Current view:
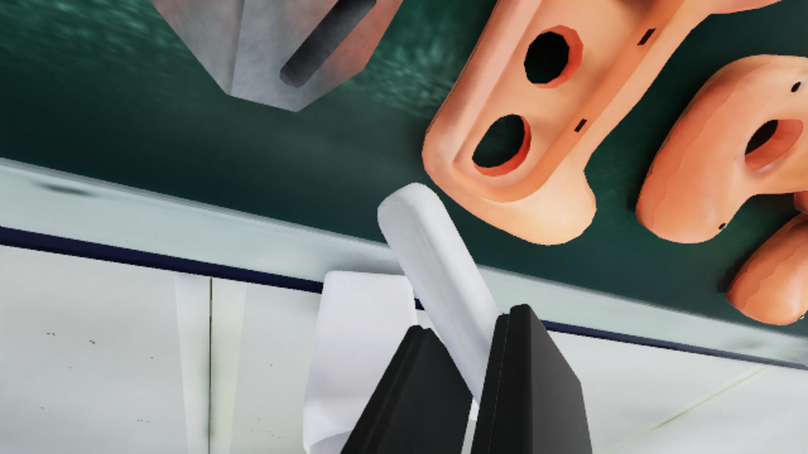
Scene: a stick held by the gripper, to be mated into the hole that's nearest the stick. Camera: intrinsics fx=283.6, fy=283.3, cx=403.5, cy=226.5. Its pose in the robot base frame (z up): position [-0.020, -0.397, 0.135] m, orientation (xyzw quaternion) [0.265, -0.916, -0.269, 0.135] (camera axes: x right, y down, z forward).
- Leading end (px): (394, 192)
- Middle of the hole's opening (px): (327, 38)
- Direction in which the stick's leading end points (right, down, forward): [-0.48, -0.88, -0.06]
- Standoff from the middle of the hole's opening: 27.5 mm
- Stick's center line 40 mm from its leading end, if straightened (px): (498, 324)
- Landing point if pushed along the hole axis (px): (317, 95)
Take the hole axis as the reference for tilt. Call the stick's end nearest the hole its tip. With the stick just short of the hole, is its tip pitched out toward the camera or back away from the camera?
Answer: Back away from the camera
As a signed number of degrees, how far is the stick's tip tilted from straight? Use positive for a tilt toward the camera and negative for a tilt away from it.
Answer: -1.9°
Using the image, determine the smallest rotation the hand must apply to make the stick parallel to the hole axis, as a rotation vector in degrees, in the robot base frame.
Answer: [3, -5, 8]
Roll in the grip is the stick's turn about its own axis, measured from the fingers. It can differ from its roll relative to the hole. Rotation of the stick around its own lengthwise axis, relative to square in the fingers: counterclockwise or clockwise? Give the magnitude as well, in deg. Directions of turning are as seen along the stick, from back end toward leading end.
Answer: Counterclockwise, 22.5°
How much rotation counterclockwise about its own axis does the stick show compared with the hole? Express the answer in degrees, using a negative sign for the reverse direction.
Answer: 42.4
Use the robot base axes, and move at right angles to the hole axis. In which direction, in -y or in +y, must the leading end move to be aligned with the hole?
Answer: -y
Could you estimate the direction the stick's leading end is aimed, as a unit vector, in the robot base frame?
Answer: [0.78, -0.38, -0.50]
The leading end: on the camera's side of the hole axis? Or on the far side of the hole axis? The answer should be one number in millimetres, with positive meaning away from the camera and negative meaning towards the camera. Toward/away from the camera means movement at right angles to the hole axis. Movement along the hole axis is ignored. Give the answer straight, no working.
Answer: 13.0
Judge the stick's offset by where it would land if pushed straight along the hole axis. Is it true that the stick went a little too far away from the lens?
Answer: Yes
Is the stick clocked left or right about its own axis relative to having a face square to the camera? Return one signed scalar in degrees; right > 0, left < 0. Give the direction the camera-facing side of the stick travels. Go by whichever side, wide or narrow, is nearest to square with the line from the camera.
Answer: 32.1
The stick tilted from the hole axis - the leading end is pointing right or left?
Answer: Right
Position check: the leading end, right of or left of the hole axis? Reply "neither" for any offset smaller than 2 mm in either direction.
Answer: Left
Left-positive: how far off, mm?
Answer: 8.3 mm
